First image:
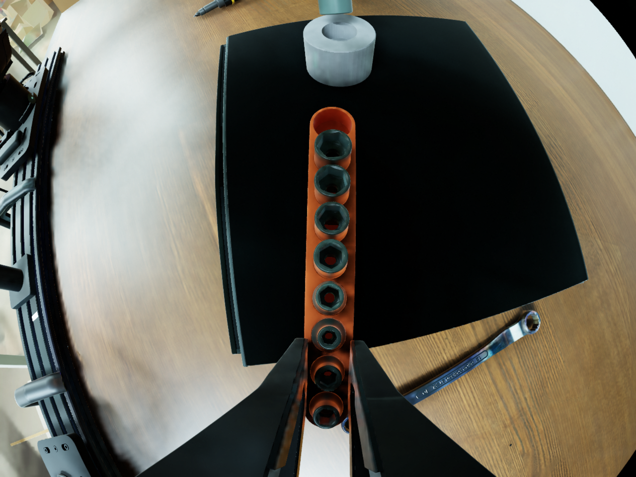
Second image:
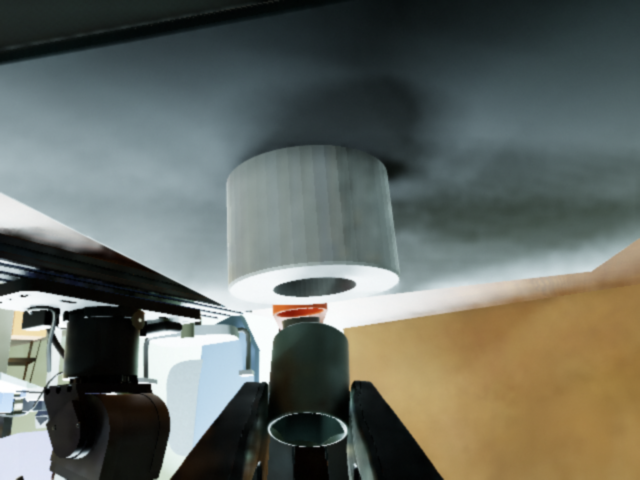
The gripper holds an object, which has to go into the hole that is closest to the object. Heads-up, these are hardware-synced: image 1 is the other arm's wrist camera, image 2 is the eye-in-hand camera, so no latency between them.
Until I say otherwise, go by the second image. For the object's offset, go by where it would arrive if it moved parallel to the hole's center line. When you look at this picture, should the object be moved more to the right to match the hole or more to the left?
right
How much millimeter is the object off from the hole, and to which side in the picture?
1.7 mm to the left
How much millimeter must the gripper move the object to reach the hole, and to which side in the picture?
1.7 mm to the right
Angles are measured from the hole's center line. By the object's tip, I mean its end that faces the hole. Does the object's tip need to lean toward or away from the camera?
It needs to lean toward the camera.
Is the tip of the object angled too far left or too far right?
Too far right
